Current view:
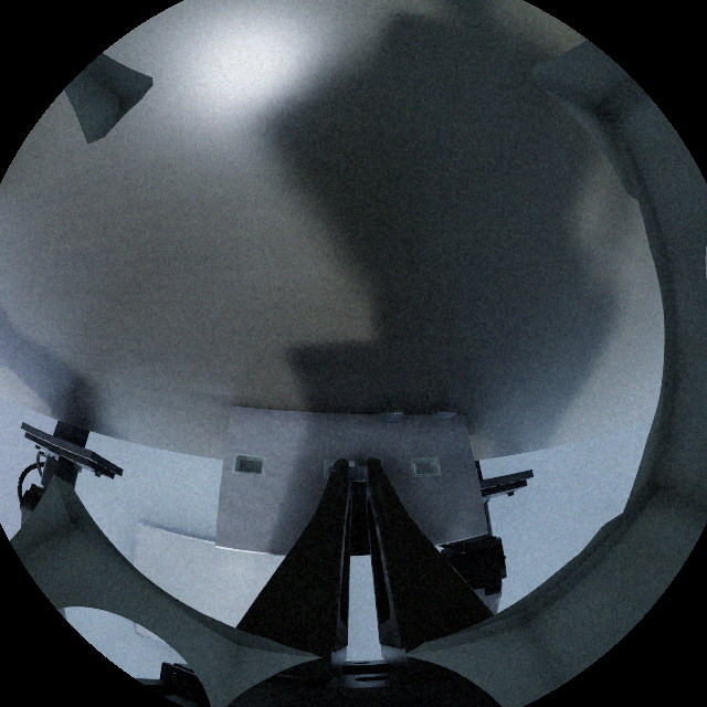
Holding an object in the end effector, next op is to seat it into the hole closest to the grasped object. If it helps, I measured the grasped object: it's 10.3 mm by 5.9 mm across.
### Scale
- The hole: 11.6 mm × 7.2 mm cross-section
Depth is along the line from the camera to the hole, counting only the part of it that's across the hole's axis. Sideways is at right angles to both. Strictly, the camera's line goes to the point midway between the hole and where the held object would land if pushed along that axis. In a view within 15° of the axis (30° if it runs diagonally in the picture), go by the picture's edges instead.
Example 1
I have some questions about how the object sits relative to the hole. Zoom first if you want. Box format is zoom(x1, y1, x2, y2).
zoom(310, 400, 430, 520)
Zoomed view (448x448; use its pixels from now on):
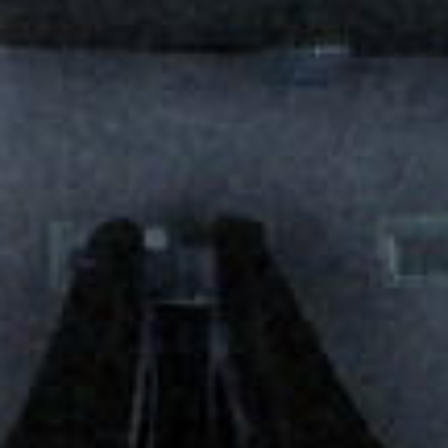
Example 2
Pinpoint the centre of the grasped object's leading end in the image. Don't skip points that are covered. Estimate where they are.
[176, 278]
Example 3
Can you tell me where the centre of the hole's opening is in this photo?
[114, 260]
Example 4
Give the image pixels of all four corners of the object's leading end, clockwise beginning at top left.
[129, 251], [224, 251], [224, 304], [128, 303]
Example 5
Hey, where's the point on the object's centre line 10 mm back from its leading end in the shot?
[177, 277]
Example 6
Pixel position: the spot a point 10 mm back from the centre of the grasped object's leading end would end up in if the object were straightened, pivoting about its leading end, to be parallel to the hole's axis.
[194, 256]
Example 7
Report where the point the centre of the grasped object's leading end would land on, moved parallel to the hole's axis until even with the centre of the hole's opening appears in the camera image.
[170, 285]
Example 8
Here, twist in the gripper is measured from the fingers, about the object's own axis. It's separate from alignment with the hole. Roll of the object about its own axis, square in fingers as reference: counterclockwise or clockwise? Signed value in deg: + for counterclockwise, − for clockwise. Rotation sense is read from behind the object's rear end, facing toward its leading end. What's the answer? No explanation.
-2
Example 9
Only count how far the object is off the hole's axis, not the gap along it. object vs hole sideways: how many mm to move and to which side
6.8 mm, left
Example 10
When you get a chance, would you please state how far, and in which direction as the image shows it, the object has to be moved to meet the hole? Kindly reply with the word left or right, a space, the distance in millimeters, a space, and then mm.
left 6.8 mm
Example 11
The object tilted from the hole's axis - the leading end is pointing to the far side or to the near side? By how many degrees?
far side, 16°
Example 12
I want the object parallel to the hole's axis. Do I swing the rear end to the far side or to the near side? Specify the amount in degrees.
far side, 16°
